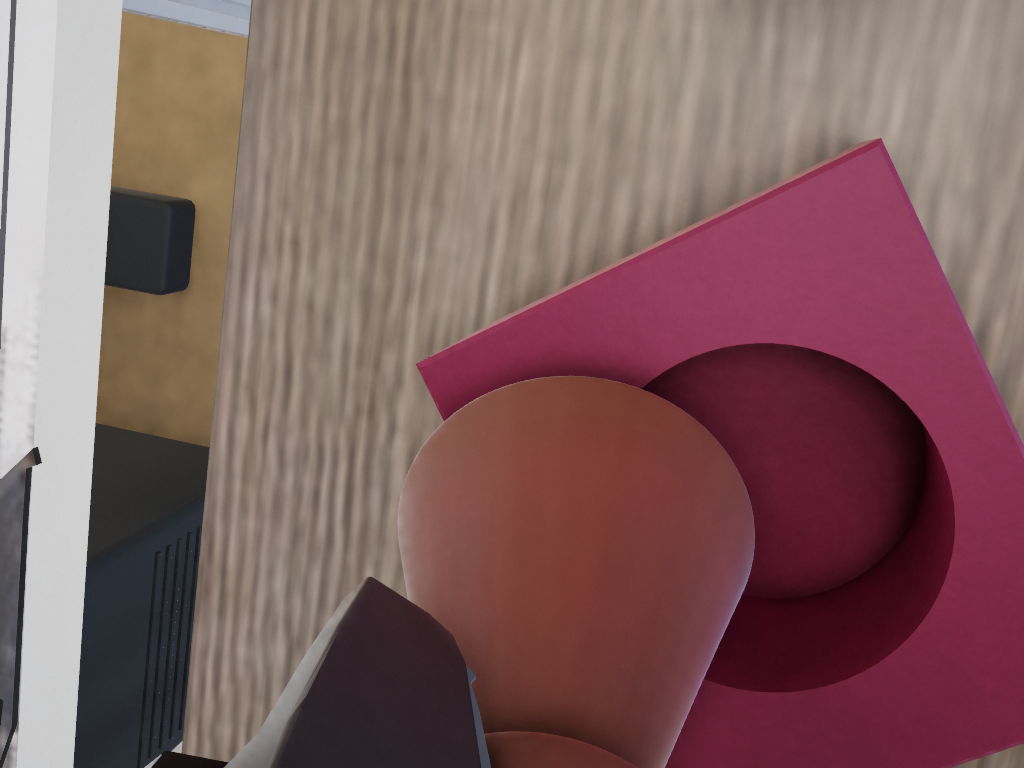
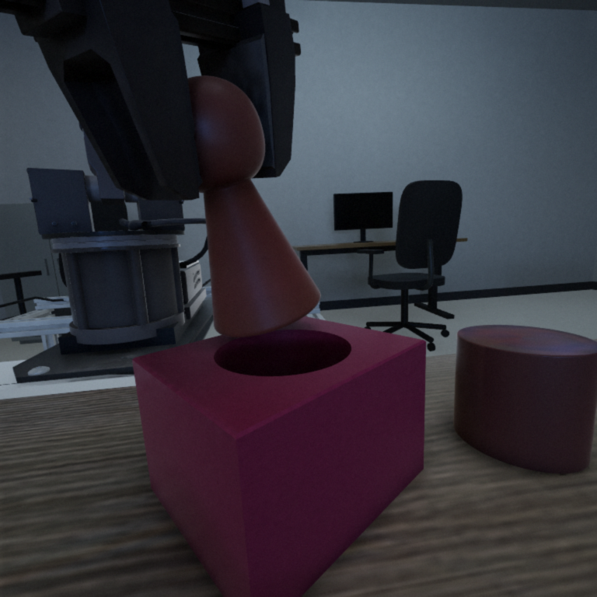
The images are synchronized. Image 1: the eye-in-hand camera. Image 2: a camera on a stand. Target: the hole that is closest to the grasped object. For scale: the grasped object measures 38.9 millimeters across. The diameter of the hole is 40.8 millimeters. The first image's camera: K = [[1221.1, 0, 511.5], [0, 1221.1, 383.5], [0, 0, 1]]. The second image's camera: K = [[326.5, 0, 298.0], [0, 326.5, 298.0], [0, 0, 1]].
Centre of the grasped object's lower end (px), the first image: [574, 532]
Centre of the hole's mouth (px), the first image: [763, 522]
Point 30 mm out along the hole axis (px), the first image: [753, 618]
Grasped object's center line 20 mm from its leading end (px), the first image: [561, 644]
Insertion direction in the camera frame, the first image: [0.23, -0.18, 0.96]
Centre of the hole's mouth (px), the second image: [283, 348]
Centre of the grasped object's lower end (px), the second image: [268, 310]
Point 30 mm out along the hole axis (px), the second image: [276, 248]
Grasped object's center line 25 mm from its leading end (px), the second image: [246, 242]
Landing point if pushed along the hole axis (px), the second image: [269, 331]
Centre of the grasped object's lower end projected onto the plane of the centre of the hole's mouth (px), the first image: [586, 512]

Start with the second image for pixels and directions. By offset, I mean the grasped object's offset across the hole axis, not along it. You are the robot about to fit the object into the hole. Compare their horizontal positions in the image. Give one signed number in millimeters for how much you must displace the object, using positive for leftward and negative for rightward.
-4.0 mm

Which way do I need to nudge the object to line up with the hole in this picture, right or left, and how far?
Right, 4.0 mm

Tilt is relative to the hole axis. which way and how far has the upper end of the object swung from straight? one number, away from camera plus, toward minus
-10°

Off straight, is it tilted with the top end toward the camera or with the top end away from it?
Top toward

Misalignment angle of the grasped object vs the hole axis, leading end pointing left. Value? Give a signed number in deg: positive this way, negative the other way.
-13

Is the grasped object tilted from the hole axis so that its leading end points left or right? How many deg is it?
13 degrees right

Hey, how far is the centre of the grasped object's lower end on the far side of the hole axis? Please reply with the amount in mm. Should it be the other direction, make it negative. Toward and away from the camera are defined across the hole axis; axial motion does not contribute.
+19.9

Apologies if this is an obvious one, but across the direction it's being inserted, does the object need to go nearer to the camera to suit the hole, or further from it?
nearer

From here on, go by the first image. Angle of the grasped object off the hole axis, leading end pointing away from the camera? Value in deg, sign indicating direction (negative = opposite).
-12

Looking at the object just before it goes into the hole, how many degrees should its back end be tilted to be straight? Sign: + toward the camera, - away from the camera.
+12°
